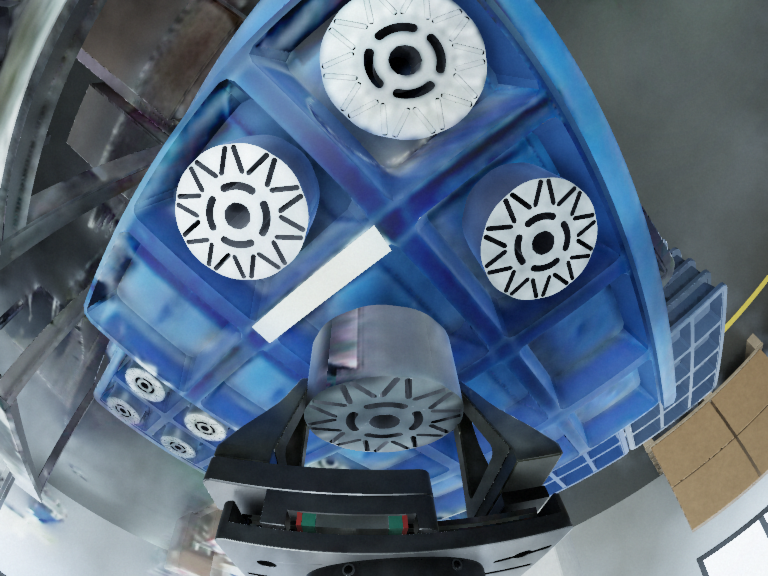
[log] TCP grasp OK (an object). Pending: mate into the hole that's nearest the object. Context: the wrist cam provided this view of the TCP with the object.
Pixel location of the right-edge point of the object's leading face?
(449, 351)
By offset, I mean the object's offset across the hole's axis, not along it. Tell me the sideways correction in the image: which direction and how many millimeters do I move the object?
Right, 4 mm
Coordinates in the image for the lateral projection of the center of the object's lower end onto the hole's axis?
(389, 380)
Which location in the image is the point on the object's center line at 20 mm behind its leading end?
(382, 386)
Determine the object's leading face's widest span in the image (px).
137
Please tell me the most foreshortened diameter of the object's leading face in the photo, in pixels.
88
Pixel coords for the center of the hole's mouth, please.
(387, 347)
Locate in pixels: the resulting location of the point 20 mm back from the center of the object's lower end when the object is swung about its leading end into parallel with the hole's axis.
(382, 382)
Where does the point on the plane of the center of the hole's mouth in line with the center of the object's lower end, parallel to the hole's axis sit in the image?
(380, 323)
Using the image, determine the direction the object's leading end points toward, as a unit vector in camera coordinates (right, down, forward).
[-0.04, -0.63, 0.77]
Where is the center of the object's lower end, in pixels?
(381, 355)
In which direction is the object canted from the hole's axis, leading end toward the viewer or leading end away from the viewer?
Toward
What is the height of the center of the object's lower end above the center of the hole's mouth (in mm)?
29
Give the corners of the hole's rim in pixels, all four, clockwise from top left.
(274, 339), (394, 241), (493, 350), (382, 416)
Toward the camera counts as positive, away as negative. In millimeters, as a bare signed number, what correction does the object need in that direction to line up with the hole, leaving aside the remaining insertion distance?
-20
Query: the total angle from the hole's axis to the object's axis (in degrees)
8.4
